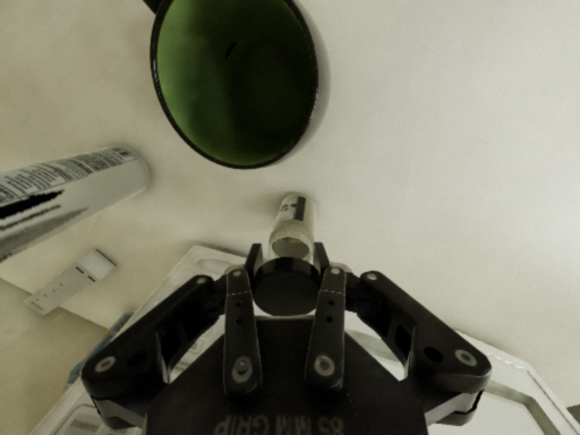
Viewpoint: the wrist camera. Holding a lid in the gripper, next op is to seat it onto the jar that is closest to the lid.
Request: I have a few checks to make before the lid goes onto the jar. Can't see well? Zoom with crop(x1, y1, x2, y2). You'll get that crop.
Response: crop(220, 210, 350, 340)
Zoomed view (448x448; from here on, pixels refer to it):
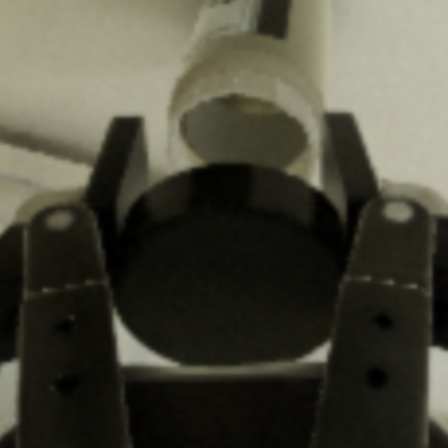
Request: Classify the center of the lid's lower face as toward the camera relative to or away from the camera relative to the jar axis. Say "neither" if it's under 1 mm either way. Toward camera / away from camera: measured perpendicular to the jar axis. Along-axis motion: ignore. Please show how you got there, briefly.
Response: Leading end at (233, 249), jar at (240, 153)
Gap along the axis ≈ 40.5 mm
Pushed straight on, it lands at (254, 125)
Its miss has a component of 30.8 px toward the camera
Scale that way ≈ 3.24 px/mm
Offset = 30.8 / 3.24 = 9.5 mm
Final answer: Toward
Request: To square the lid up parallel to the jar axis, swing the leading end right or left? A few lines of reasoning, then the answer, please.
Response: Leading end at (233, 249)
10 mm back along its center line: (232, 291)
If it were straight, that would be at (226, 289)
The difference has a component of 6.7 px right
At about 5.48 px/mm, that's 6.7 / 5.48 = 1.2 mm
Its rear end leans asin(1.2 / 10) = 7° that way, so its leading end points left
Final answer: Right
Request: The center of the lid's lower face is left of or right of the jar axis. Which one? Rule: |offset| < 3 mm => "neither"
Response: neither
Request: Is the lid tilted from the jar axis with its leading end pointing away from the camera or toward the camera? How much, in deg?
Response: Toward, 1 degree
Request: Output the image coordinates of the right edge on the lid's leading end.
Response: (345, 259)
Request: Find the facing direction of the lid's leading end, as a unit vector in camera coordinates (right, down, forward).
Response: [0.00, -0.51, 0.86]
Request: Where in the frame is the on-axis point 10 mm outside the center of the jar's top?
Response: (235, 180)
